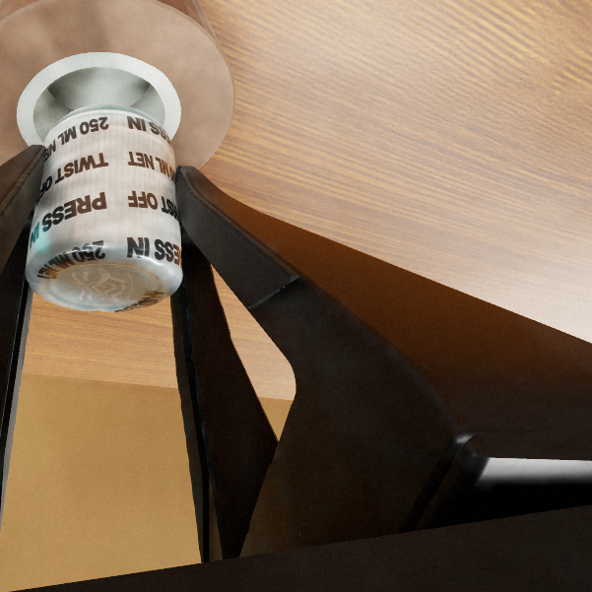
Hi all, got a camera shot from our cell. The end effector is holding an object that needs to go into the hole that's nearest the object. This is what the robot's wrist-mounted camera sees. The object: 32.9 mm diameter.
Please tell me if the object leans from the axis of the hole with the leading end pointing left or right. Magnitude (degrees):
right, 3°
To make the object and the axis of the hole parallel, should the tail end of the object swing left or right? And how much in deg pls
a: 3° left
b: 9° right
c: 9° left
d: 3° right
d
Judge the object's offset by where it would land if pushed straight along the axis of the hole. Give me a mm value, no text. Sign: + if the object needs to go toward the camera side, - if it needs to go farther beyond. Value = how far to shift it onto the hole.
5
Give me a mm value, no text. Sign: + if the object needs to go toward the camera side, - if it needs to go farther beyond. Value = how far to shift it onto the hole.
5
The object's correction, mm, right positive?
-2 mm
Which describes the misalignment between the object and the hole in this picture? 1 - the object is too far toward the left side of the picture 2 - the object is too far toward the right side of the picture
2
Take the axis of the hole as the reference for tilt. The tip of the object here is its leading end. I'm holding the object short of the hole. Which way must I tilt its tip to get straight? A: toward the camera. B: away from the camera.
B
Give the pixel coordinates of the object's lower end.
(108, 143)
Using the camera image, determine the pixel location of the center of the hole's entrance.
(99, 120)
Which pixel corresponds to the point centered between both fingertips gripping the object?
(105, 186)
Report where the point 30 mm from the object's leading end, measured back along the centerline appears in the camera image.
(105, 255)
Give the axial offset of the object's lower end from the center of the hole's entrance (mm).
3 mm
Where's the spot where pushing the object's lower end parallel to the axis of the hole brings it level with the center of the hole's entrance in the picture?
(108, 135)
